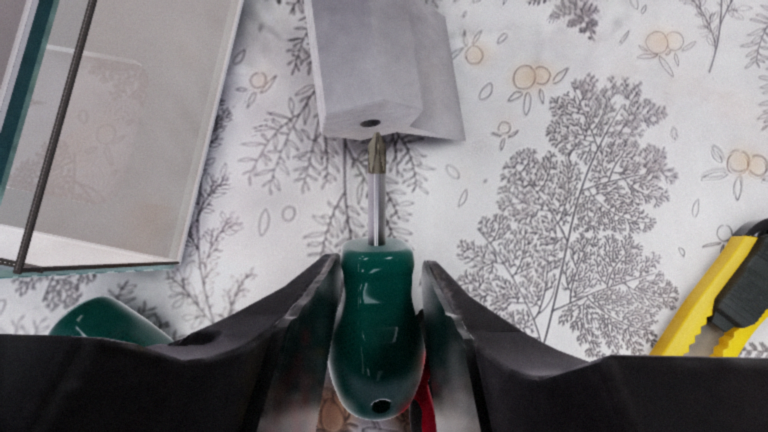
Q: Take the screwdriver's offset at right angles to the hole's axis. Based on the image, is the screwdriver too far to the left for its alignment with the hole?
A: No

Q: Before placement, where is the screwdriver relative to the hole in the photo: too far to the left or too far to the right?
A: It's too far to the right.

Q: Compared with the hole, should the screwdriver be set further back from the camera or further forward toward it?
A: Further back

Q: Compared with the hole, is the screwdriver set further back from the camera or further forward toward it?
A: Further forward

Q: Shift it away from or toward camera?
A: Away

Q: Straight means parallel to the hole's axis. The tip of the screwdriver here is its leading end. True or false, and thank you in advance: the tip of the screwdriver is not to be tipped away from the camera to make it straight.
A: False

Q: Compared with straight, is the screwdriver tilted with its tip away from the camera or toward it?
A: It's tilted with its tip toward the camera.

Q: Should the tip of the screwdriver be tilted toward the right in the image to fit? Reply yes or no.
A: no
